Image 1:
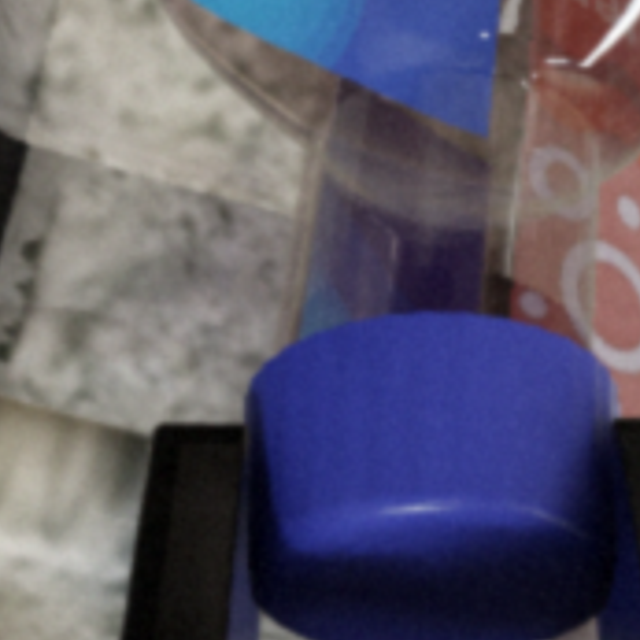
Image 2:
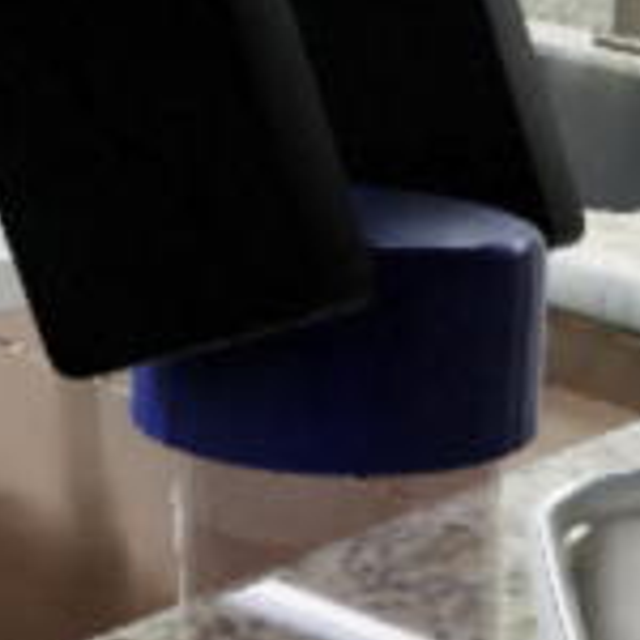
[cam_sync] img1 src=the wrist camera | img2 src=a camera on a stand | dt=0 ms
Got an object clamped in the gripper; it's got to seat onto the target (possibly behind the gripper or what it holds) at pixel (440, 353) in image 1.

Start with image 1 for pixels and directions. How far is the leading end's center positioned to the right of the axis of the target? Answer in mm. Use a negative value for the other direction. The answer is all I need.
-0.2
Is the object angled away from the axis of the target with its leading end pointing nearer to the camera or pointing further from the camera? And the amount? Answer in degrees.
nearer, 1°
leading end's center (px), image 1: (431, 411)
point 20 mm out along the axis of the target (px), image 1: (418, 565)
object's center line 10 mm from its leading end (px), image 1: (433, 519)
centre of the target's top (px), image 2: (345, 479)
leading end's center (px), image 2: (343, 415)
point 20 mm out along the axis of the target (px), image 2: (338, 244)
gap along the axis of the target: 5.7 mm
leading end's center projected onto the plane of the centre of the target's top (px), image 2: (345, 480)
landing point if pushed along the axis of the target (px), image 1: (437, 353)
